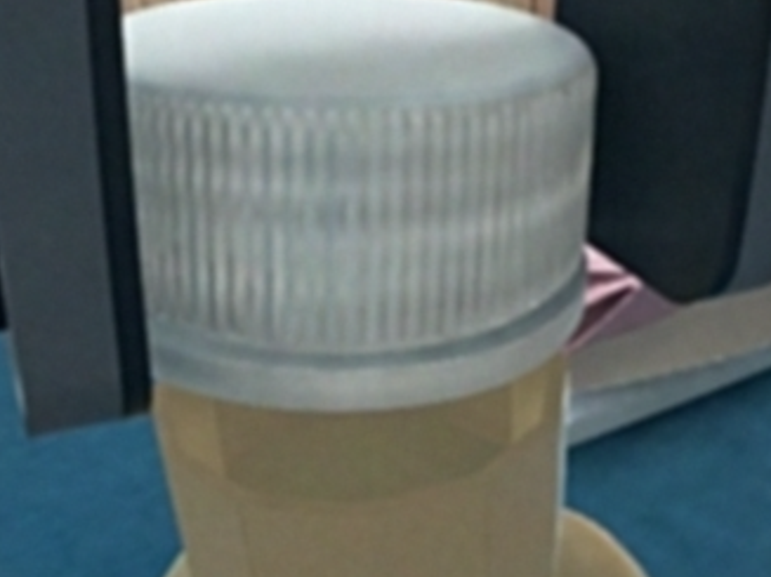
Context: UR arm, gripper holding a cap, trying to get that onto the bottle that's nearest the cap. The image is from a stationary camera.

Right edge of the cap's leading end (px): (579, 273)
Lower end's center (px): (332, 276)
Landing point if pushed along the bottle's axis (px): (341, 359)
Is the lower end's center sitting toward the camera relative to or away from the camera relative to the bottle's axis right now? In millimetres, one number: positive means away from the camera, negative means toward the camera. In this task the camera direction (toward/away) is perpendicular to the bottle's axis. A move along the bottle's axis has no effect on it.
2.9
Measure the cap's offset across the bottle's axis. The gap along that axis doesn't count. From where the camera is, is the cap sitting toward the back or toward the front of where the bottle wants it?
back
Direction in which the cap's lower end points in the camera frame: [0.00, 0.90, 0.44]
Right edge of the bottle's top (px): (566, 356)
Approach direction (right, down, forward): [0.09, 0.88, 0.47]
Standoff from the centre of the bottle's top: 7.5 mm
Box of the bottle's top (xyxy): [148, 279, 566, 515]
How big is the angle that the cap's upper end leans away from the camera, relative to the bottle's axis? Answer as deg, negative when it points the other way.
2
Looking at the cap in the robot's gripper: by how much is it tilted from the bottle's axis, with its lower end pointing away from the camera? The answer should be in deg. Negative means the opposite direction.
-2
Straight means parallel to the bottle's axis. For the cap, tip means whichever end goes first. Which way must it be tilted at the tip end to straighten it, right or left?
right
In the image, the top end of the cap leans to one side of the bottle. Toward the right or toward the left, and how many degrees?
Toward the right, 6°
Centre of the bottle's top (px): (357, 379)
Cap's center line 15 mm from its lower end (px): (333, 82)
